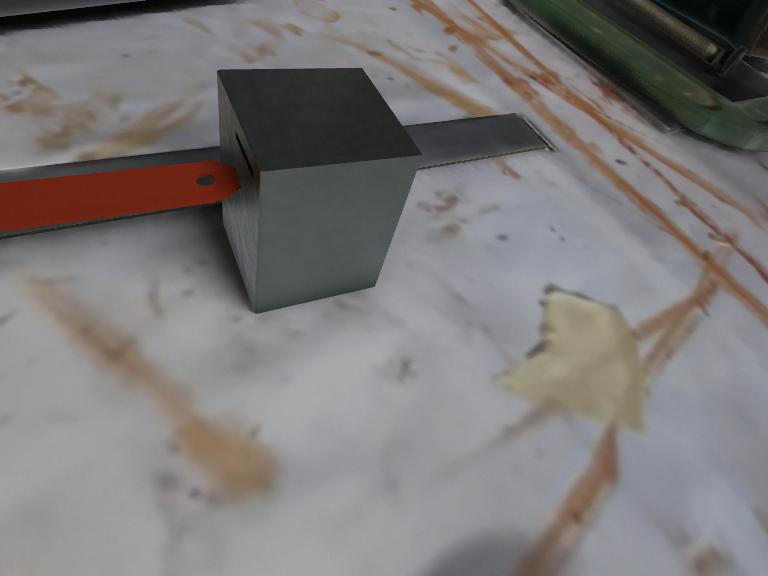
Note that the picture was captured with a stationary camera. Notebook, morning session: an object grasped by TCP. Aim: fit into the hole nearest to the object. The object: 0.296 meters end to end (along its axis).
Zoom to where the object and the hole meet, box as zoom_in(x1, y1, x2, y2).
zoom_in(20, 0, 330, 310)
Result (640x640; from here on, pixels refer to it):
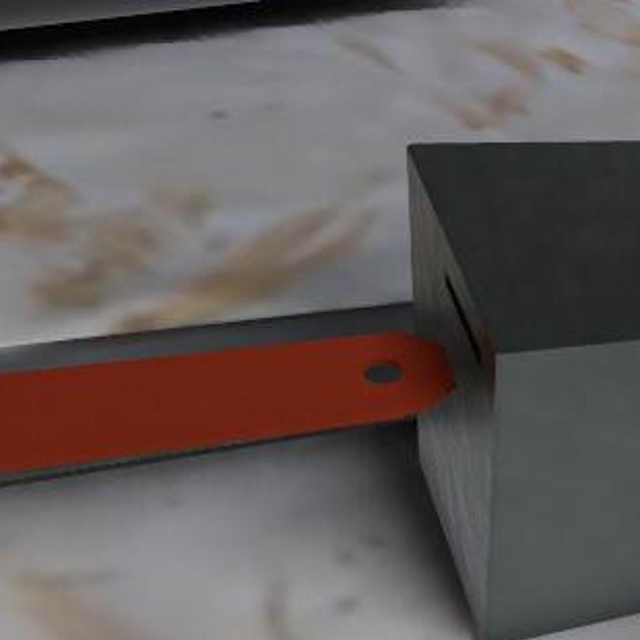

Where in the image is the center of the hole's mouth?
(463, 318)

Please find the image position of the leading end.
(450, 366)

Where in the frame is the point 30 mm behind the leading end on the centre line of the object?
(139, 403)

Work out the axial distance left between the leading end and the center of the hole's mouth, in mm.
1.6 mm

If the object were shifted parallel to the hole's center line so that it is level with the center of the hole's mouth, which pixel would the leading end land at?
(465, 364)

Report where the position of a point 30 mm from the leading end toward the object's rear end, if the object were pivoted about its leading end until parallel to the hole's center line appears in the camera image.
(134, 399)

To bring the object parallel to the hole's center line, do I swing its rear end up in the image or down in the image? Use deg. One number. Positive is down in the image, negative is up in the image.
-1

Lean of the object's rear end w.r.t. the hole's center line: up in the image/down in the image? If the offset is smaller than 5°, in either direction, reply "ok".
ok

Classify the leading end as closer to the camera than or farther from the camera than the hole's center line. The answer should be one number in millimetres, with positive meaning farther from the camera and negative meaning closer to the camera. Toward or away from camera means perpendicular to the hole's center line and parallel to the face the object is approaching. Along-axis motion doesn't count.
+2.7

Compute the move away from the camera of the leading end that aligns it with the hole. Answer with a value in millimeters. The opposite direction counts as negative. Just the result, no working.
-2.7

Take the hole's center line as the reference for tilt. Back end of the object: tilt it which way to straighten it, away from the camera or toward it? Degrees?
Toward the camera, 5°

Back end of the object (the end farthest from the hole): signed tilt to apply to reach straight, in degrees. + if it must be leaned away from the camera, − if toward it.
-5°

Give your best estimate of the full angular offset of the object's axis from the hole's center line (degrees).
5°
